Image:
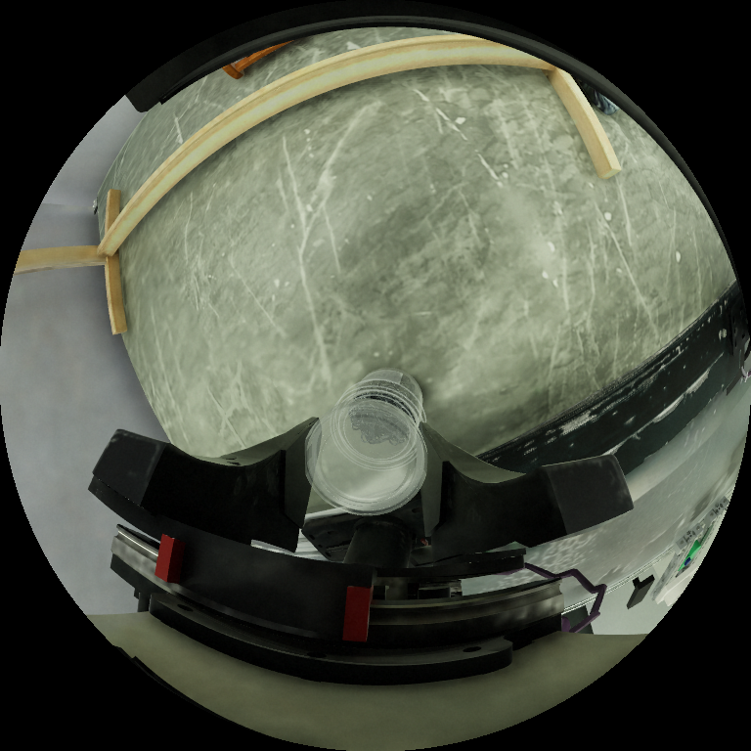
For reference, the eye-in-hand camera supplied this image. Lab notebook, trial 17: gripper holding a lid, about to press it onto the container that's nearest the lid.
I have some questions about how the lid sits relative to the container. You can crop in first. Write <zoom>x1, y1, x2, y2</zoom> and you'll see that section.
<zoom>290, 350, 490, 550</zoom>
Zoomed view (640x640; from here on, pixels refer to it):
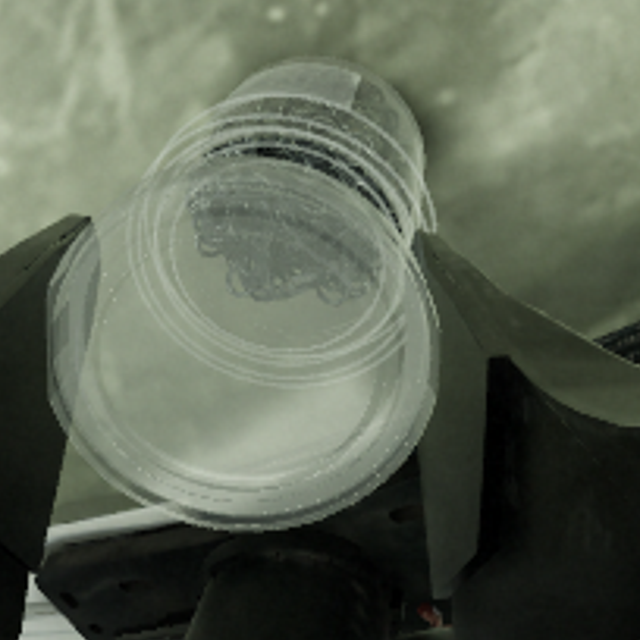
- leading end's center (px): (242, 337)
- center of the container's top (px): (274, 263)
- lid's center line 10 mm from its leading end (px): (237, 365)
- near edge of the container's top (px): (319, 152)
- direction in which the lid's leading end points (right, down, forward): [0.04, -0.11, 0.99]
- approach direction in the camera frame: [0.20, -0.29, 0.94]
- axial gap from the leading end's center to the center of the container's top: 28.9 mm
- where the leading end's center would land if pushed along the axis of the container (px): (277, 251)
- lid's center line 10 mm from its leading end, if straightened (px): (227, 375)
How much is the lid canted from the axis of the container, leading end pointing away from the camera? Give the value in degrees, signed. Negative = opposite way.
13
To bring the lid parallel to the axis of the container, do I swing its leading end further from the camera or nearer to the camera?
nearer
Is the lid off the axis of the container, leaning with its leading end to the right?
no
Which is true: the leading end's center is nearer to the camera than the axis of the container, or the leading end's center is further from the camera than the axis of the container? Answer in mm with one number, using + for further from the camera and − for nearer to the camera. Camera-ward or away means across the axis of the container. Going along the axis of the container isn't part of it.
-2.8
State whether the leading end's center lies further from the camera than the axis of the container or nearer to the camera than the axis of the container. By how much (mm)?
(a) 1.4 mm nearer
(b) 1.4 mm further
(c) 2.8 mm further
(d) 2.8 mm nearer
d
